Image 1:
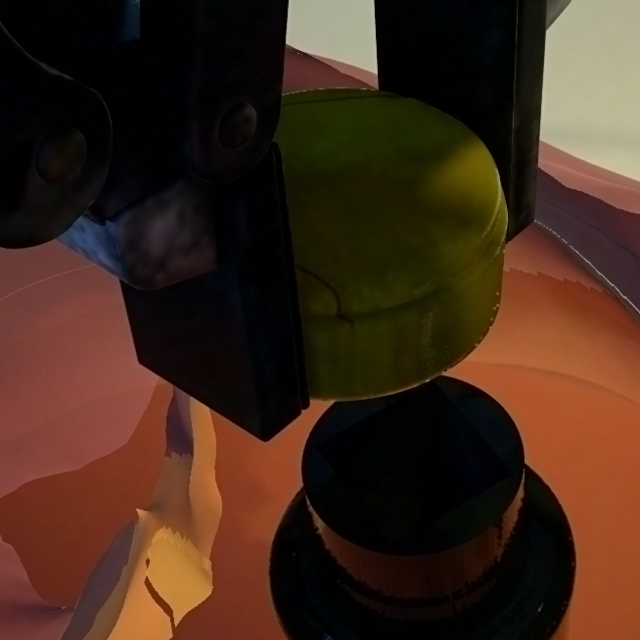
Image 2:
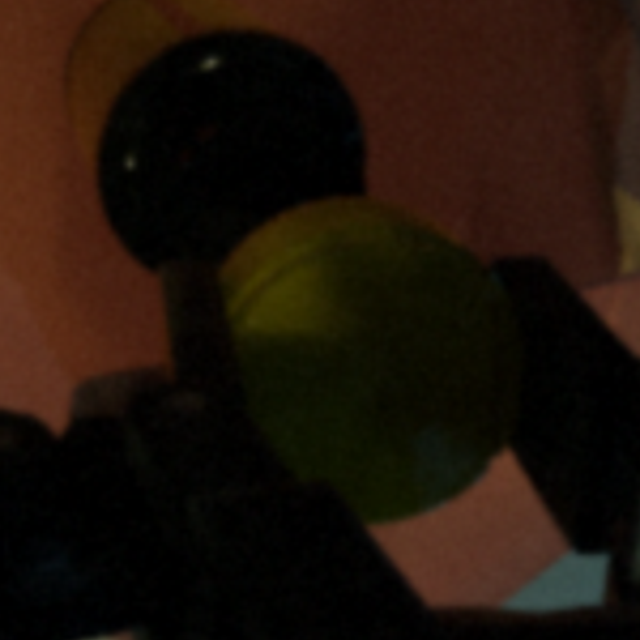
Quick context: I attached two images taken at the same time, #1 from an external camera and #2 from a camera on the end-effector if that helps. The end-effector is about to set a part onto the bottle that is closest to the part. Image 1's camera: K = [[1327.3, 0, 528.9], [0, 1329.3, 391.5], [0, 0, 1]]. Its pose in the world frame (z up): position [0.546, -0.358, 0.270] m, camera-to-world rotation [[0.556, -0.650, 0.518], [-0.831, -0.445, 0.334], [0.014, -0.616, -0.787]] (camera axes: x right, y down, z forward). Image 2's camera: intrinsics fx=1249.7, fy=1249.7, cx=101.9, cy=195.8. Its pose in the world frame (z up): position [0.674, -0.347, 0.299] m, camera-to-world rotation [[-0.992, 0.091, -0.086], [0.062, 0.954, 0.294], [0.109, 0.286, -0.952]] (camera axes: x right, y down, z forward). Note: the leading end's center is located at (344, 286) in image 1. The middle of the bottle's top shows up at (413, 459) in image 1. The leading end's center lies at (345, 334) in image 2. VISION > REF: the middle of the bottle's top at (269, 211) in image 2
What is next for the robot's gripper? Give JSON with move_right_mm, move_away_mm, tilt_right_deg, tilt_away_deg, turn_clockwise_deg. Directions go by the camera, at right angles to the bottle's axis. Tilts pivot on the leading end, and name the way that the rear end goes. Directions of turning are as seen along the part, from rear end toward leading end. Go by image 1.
{"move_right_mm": 6.5, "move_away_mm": -3.2, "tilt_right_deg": -2, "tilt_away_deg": -5, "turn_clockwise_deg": 0}
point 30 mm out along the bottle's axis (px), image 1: (400, 324)
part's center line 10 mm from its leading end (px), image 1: (339, 224)
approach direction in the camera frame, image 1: [-0.01, 0.62, 0.79]
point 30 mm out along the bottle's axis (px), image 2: (320, 276)
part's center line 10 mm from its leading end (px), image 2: (361, 368)
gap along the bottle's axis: 34.8 mm
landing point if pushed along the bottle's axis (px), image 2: (282, 251)
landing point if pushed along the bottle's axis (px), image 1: (367, 447)
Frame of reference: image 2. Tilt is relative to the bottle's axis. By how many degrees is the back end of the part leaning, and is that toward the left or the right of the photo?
5°, toward the left.
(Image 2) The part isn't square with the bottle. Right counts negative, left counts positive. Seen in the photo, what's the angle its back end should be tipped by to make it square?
-5°
